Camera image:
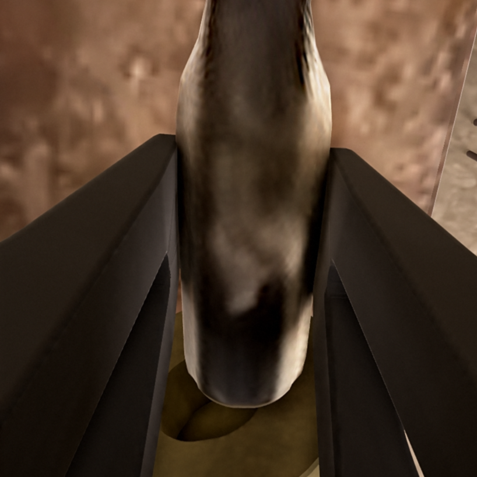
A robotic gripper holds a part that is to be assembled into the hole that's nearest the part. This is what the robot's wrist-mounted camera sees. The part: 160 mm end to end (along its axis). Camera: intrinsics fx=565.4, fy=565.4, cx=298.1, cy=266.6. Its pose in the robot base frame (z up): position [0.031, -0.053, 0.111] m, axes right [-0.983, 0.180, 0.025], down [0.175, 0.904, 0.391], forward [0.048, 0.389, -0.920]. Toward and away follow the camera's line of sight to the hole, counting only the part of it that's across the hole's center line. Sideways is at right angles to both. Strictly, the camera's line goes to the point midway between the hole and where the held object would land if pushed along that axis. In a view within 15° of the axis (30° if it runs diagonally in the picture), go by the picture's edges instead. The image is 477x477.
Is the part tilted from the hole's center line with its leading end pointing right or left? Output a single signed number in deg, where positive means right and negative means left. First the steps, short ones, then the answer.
Leading end at (245, 377)
50 mm back along its center line: (253, 41)
If it were straight, that would be at (135, 54)
The difference has a component of 114.4 px right
At about 9.51 px/mm, that's 114.4 / 9.51 = 12.0 mm
Its back end leans asin(12.0 / 50) = 14° that way, so its leading end points left
Final answer: -14

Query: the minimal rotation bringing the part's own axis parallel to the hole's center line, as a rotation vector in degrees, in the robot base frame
[-2, 3, 13]

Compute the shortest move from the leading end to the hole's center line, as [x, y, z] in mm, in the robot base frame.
[7.0, -0.7, -2.7]

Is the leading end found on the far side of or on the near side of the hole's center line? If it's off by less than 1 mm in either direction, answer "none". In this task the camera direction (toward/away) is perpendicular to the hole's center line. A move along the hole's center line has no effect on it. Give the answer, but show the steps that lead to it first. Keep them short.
Leading end at (245, 377), hole at (210, 390)
Gap along the axis ≈ 4.7 mm
Pushed straight in, it lands at (251, 397)
Its miss has a component of 21.6 px to the near side
Scale that way ≈ 4.55 px/mm
Offset = 21.6 / 4.55 = 4.7 mm
Final answer: Near side

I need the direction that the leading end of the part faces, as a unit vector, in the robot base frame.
[0.24, 0.95, -0.20]
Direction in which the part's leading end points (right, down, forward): [-0.07, 0.82, 0.56]
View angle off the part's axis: 44°
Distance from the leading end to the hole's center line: 7.6 mm
